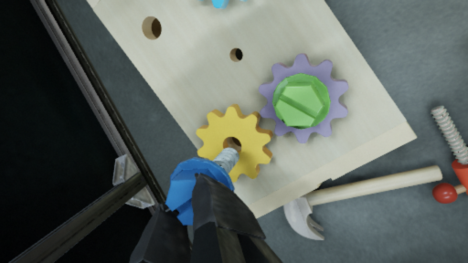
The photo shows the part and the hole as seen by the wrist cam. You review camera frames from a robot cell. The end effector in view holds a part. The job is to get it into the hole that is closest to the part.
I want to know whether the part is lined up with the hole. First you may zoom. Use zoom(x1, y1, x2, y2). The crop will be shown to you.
zoom(190, 100, 290, 200)
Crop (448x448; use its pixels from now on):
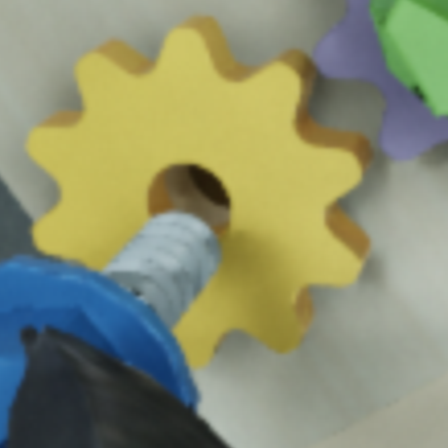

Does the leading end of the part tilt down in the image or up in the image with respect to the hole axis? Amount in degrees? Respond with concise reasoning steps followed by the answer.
Leading end at (187, 246)
30 mm back along its center line: (107, 343)
If it were straight, that would be at (107, 341)
The difference has a component of 2.6 px down in the image
At about 7.63 px/mm, that's 2.6 / 7.63 = 0.3 mm
Its rear end leans asin(0.3 / 30) = 1° that way, so its leading end points up in the image
So: up, 1°

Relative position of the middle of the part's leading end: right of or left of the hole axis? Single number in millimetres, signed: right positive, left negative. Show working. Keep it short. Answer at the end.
Leading end at (187, 246), hole at (188, 205)
Gap along the axis ≈ 16.7 mm
Pushed straight in, it lands at (222, 205)
Its miss has a component of 34.1 px right
Scale that way ≈ 6.41 px/mm
Offset = 34.1 / 6.41 = 5.3 mm
So: 5.3

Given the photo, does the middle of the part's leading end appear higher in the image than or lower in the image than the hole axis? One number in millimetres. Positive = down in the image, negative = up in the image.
-0.6
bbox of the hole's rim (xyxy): [146, 163, 230, 246]
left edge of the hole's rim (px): (146, 200)
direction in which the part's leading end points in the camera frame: [0.31, -0.31, 0.90]
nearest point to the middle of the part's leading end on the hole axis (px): (150, 246)
